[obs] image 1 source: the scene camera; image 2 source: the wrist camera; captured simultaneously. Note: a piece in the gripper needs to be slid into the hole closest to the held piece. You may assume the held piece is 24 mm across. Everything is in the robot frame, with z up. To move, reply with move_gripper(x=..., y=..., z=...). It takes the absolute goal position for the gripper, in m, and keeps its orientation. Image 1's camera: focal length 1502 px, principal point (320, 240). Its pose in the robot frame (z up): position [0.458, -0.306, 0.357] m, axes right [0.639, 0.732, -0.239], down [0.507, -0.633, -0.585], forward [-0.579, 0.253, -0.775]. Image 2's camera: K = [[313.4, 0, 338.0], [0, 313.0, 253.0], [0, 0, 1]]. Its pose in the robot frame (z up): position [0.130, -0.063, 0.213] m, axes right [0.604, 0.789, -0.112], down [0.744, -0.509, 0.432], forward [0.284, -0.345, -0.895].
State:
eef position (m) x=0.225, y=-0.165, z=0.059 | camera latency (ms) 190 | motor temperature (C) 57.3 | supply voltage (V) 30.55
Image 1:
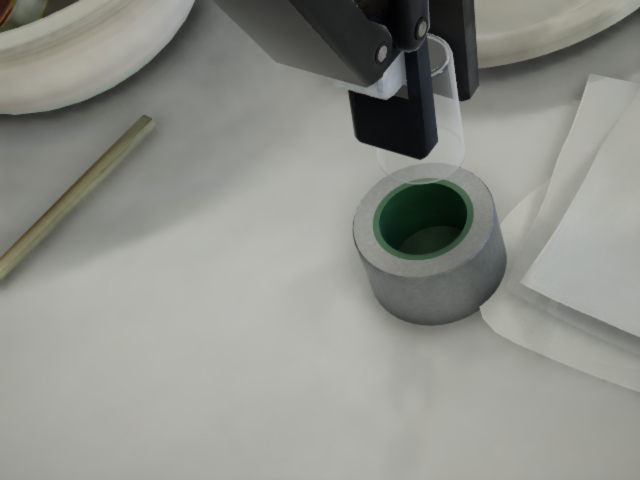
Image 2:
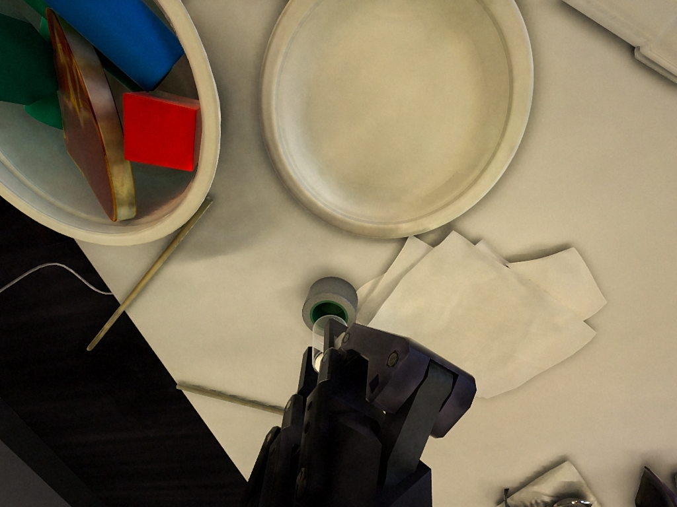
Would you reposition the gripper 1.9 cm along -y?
move_gripper(x=0.225, y=-0.184, z=0.059)
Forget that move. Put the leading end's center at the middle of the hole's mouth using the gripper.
move_gripper(x=0.226, y=-0.171, z=0.037)
